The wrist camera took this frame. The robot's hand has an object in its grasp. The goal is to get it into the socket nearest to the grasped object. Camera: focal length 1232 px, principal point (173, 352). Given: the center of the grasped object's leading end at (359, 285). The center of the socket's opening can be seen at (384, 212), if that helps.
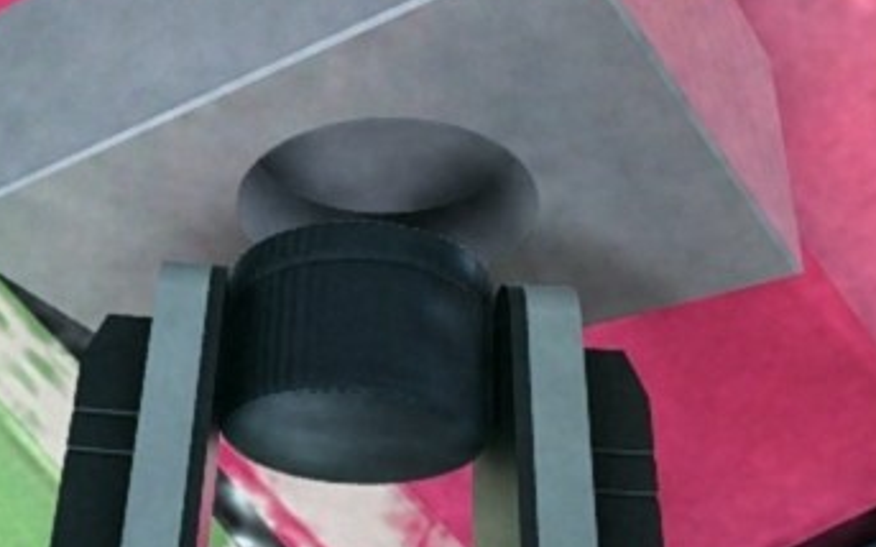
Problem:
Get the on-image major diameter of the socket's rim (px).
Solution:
302 px
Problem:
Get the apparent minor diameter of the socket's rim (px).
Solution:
171 px
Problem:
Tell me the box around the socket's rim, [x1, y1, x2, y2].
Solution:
[236, 117, 538, 289]
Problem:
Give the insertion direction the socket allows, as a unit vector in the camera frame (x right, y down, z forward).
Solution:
[0.10, -0.88, 0.46]
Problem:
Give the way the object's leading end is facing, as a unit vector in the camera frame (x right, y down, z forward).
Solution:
[0.10, -0.90, 0.42]
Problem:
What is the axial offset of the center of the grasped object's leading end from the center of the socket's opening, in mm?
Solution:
8.1 mm
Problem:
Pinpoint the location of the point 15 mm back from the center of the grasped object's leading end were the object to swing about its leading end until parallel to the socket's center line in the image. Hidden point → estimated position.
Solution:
(355, 412)
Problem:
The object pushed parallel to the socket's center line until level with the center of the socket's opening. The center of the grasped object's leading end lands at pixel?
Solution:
(361, 222)
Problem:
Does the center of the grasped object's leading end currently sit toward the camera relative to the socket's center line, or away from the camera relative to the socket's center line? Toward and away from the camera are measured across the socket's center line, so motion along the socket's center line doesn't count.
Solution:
Away
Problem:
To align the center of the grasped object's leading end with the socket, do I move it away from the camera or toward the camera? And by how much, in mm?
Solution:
Toward, 2.1 mm
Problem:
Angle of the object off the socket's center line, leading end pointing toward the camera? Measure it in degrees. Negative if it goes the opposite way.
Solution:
3.0
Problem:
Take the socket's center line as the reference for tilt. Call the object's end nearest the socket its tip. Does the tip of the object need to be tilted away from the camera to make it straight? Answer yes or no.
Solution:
yes
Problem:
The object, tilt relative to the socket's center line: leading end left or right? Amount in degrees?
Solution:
Right, 0.4 degrees
